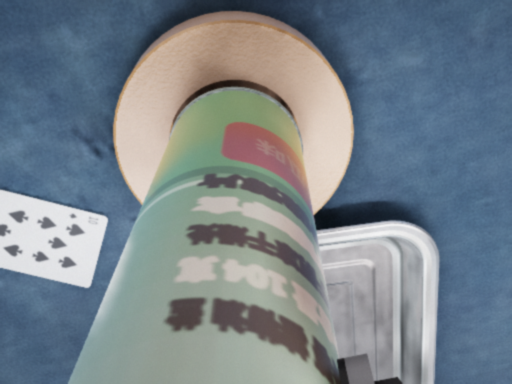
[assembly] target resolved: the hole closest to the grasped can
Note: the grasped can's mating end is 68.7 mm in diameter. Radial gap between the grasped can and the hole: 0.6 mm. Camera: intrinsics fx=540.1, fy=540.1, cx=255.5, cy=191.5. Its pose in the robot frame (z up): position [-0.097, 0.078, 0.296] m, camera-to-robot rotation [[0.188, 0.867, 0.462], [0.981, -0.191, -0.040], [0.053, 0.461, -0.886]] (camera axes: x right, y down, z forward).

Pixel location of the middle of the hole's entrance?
(234, 143)
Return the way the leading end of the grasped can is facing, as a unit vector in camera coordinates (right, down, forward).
[0.01, -0.45, 0.89]
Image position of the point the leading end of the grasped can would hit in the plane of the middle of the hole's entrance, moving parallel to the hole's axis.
(235, 142)
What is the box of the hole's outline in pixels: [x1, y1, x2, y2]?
[169, 79, 299, 200]
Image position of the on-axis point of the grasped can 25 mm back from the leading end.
(233, 172)
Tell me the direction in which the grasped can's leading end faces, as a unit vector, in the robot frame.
[0.03, 0.06, -1.00]
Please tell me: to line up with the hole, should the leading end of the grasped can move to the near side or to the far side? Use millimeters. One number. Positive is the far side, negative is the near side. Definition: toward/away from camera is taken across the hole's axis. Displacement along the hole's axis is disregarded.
1
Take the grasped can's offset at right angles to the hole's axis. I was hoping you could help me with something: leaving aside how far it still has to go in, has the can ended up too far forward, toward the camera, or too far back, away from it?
forward
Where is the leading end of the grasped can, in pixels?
(235, 152)
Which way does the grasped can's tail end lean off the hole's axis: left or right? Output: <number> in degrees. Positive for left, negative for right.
3
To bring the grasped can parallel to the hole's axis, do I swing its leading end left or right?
left
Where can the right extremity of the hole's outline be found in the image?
(299, 140)
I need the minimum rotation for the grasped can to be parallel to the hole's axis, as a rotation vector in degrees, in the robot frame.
[-3, 1, 0]
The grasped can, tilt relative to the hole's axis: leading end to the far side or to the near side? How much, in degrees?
far side, 1°
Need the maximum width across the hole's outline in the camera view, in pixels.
130 px
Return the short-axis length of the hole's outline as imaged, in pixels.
120 px
